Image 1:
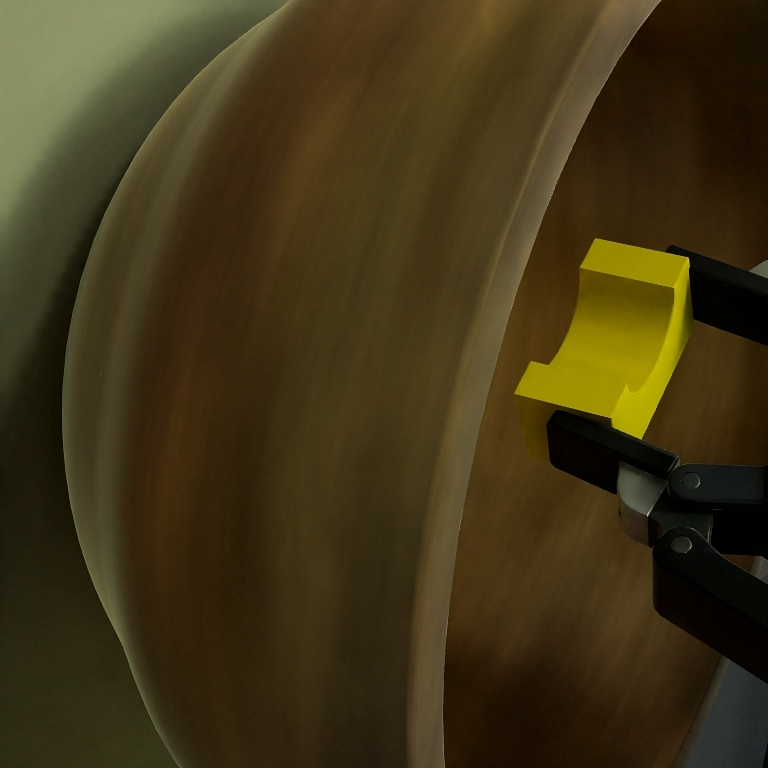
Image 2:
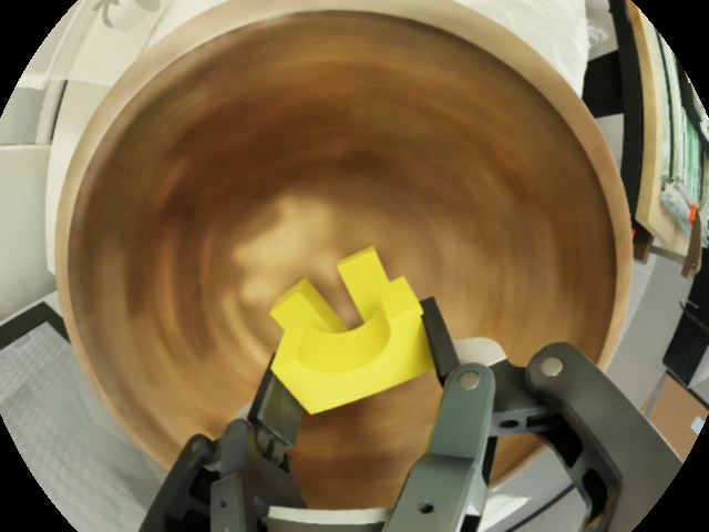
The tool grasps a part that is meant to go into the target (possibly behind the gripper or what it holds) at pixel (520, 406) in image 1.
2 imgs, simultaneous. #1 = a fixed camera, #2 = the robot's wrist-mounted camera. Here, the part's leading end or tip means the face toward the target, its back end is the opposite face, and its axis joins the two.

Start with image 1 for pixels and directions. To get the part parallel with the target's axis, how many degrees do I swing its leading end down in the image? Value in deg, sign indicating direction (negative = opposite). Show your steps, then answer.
Leading end at x=561, y=345
20 mm back along its center line: x=625, y=361
If it were straight, that would be at x=625, y=360
The difference has a component of 0.6 px down in the image
At about 3.52 px/mm, that's 0.6 / 3.52 = 0.2 mm
Its back end leans asin(0.2 / 20) = 1° that way, so its leading end points up in the image
Answer: 1
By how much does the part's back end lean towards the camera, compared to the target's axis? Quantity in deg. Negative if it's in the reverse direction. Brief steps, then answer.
If it were straight, the part would be seen about 69° from end-on
It's seen about 70° from end-on
Its back end leans 70 - 69 = 1° farther from the camera, so its leading end points closer to the camera
Answer: -1
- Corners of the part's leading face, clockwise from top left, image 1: x=594, y=237, x=604, y=303, x=527, y=455, x=512, y=393
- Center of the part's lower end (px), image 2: x=356, y=329
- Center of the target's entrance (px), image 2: x=334, y=350
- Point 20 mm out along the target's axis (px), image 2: x=332, y=374
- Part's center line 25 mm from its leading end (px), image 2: x=358, y=363
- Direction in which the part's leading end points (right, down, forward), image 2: [-0.03, -0.31, 0.95]
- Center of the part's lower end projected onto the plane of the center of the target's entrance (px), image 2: x=355, y=322
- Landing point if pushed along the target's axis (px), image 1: x=538, y=340
